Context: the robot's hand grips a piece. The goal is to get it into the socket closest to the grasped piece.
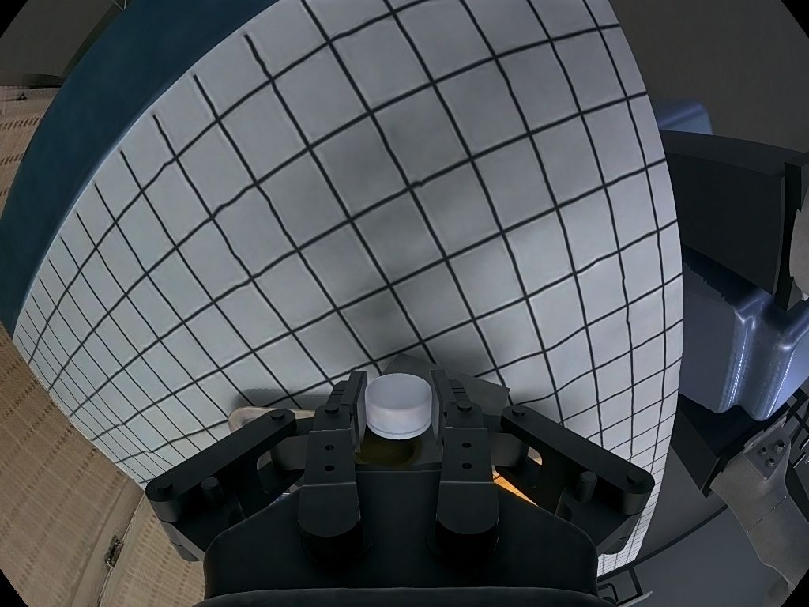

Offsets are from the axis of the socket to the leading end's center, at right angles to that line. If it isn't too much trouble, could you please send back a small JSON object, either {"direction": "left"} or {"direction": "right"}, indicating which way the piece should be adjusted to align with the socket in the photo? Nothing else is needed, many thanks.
{"direction": "left"}
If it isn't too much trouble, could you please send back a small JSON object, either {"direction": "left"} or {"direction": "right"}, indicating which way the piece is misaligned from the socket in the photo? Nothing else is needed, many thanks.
{"direction": "right"}
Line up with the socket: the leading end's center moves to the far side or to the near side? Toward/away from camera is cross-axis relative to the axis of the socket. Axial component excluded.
Near side
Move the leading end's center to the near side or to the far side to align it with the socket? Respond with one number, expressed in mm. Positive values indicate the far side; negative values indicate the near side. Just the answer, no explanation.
-2
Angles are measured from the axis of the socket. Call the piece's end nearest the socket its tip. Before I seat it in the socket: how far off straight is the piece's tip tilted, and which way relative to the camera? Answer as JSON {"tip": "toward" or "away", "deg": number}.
{"tip": "toward", "deg": 8}
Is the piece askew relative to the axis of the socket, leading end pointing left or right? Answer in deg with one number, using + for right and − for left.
7
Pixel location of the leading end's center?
(398, 418)
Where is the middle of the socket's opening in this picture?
(383, 440)
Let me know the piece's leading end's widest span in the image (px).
65
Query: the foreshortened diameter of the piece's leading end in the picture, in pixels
40
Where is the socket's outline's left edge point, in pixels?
(350, 436)
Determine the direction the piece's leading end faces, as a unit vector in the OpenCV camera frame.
[0.01, 0.95, 0.32]
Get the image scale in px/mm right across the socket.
2.0
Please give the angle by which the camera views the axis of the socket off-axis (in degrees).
39
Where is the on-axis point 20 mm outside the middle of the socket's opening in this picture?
(385, 413)
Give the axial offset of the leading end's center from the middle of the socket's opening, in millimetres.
16
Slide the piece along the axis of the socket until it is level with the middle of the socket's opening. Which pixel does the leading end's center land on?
(395, 439)
